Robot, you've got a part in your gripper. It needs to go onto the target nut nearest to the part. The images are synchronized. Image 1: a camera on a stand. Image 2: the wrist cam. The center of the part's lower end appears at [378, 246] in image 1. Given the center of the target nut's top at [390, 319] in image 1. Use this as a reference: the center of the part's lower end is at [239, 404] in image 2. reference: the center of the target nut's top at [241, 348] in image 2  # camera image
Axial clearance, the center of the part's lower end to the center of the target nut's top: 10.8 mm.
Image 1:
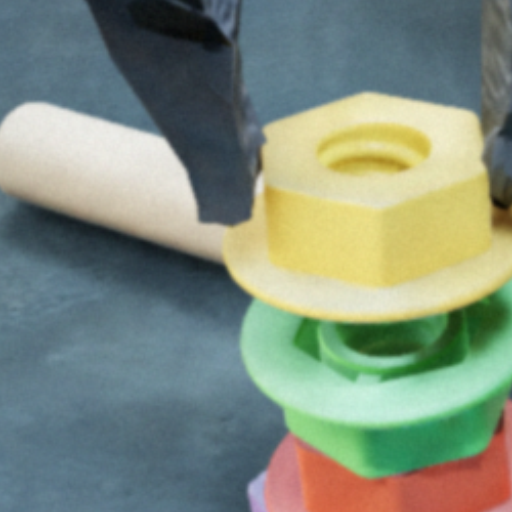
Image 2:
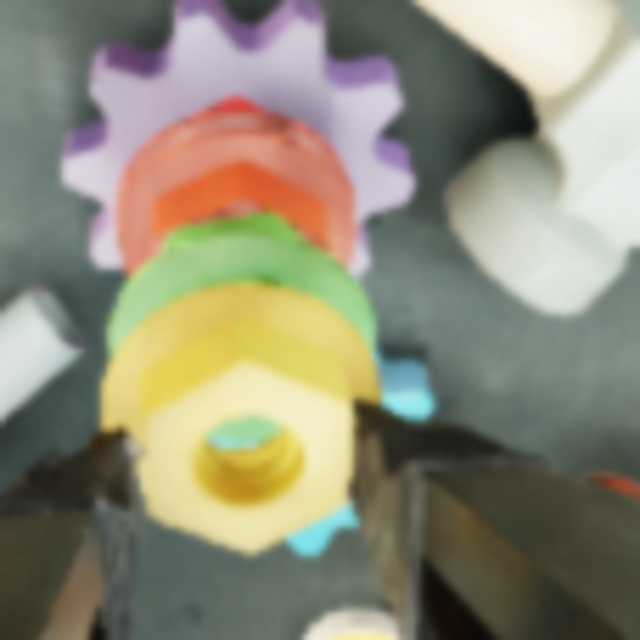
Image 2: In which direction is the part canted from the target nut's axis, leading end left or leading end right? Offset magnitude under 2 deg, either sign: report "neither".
Left
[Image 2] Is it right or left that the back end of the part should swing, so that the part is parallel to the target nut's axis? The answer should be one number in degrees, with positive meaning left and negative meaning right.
3.9
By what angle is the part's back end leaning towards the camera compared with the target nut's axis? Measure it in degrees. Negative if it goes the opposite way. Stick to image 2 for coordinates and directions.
7.6
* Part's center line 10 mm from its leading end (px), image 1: [374, 167]
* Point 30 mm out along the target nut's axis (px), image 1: [362, 102]
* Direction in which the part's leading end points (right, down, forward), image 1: [0.03, 0.86, 0.51]
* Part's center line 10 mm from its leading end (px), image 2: [246, 450]
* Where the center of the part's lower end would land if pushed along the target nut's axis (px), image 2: [238, 350]
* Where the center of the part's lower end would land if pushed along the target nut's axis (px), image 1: [388, 321]
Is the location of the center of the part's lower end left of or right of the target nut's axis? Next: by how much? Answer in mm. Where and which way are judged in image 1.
0 mm
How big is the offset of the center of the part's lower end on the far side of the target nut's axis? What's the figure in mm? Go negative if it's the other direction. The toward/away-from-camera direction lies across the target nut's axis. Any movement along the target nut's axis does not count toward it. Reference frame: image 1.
0
